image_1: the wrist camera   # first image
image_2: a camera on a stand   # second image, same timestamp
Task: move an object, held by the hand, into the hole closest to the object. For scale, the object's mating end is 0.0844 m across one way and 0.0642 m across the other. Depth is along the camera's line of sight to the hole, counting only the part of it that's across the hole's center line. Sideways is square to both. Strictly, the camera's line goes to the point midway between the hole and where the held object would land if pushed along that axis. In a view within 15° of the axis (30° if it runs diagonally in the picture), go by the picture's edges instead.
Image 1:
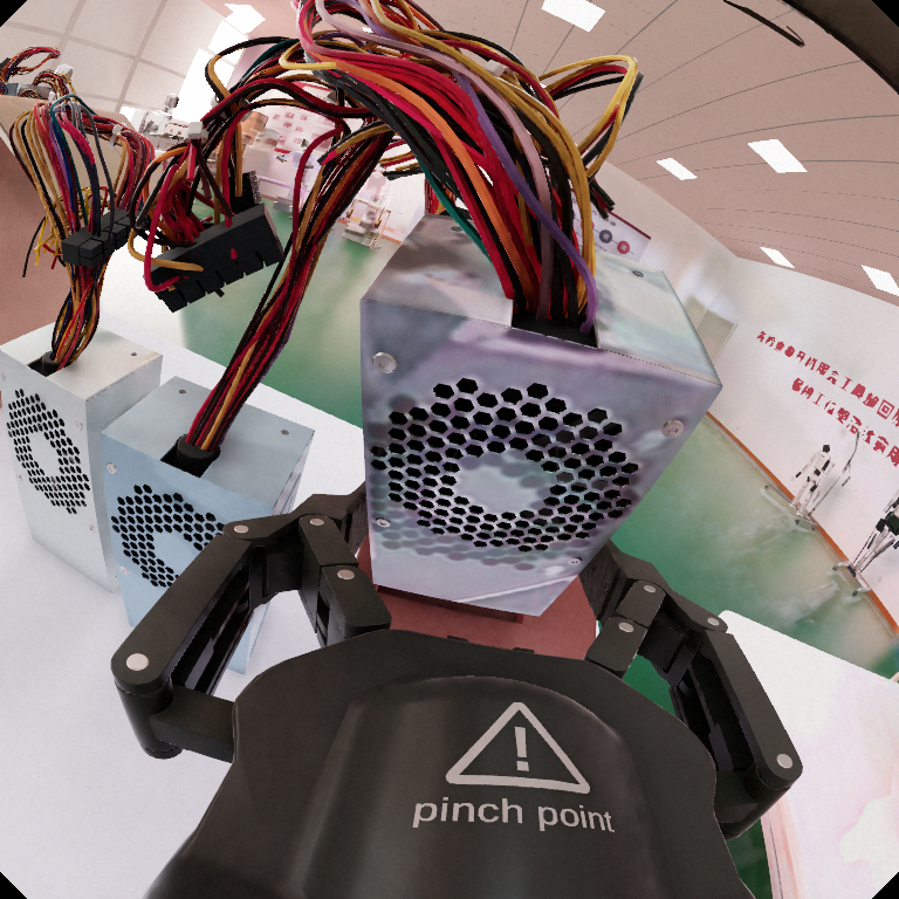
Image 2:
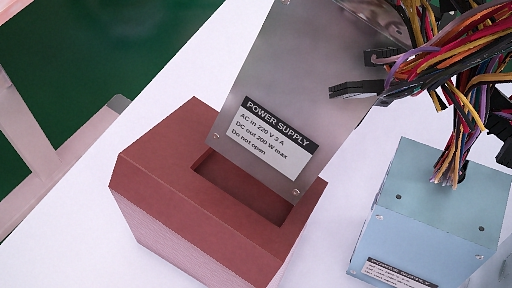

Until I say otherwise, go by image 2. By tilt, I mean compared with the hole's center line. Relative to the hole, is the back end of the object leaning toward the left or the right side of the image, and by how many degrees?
Toward the right side, 2 degrees
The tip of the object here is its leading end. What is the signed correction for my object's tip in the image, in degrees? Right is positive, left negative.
2°
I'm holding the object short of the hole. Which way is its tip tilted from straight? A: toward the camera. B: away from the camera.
B
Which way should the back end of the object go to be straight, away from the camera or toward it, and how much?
Away from the camera, 5 degrees.
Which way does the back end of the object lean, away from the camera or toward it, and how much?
Toward the camera, 5 degrees.
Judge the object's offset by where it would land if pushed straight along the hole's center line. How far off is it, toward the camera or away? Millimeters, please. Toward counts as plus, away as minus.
-4.3 mm
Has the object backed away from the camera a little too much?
Yes
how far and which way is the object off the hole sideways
1.0 mm right
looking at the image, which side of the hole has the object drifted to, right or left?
right
